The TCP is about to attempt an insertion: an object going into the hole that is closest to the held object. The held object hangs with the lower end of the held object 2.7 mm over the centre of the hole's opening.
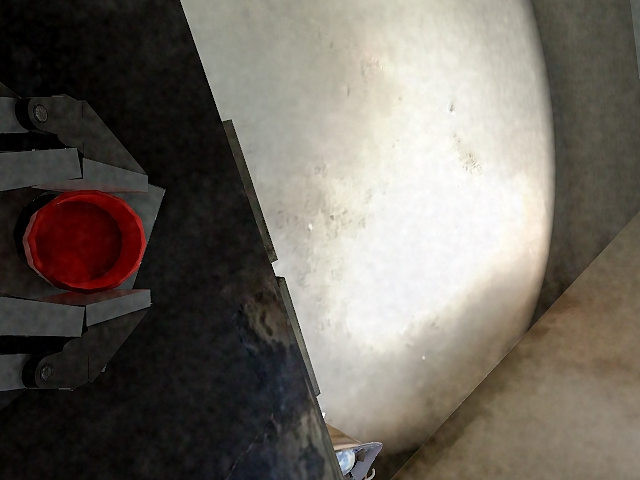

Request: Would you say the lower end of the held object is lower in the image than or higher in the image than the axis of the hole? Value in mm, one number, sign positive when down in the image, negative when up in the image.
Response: 3
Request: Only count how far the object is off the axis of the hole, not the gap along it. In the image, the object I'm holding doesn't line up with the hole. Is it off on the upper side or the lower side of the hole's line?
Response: lower
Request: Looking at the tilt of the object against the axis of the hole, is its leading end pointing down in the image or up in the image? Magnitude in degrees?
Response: 0 degrees
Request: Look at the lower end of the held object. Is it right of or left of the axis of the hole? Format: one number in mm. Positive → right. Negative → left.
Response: 2
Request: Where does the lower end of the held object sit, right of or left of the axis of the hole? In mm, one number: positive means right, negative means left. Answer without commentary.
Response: 2
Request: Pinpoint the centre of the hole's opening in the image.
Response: (71, 235)
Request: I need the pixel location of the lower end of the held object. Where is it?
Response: (78, 242)
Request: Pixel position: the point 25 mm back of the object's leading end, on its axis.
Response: (90, 242)
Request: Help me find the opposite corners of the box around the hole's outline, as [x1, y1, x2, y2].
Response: [13, 188, 122, 283]
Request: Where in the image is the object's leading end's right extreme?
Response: (127, 242)
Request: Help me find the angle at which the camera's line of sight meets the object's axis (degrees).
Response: 9 degrees
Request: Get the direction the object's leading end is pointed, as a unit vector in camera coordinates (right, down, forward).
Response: [-0.62, 0.01, 0.79]
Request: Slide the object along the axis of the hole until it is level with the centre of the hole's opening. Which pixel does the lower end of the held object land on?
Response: (76, 242)
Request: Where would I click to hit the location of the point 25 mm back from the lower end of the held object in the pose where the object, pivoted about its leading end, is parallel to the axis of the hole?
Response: (90, 242)
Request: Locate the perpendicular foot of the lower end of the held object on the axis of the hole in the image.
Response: (72, 235)
